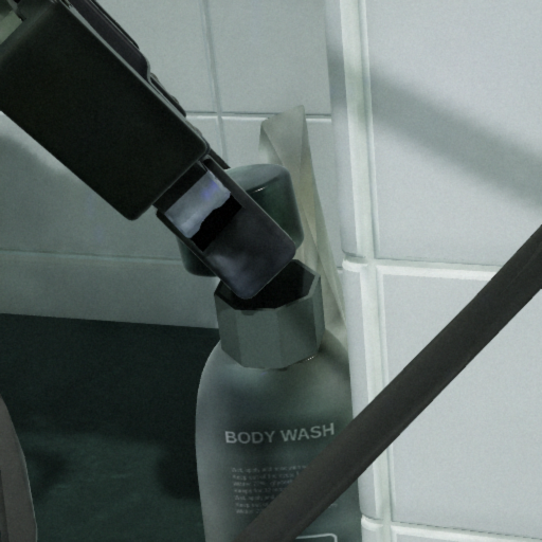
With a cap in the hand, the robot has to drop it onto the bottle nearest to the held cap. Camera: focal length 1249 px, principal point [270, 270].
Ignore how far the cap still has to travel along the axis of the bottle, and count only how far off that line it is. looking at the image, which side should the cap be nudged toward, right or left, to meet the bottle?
right

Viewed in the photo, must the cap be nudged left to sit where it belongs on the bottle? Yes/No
No

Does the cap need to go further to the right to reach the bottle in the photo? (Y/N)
Y

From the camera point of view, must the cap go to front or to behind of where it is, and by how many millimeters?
To front, 7.7 mm

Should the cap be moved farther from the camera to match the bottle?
No

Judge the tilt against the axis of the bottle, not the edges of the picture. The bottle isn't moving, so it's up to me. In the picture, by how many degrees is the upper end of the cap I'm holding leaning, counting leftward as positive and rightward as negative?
6.6°

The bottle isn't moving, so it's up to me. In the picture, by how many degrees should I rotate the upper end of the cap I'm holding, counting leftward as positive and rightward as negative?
-6.6°

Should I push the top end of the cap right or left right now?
Right

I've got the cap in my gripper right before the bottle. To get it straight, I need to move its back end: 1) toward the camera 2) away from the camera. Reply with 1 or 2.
1
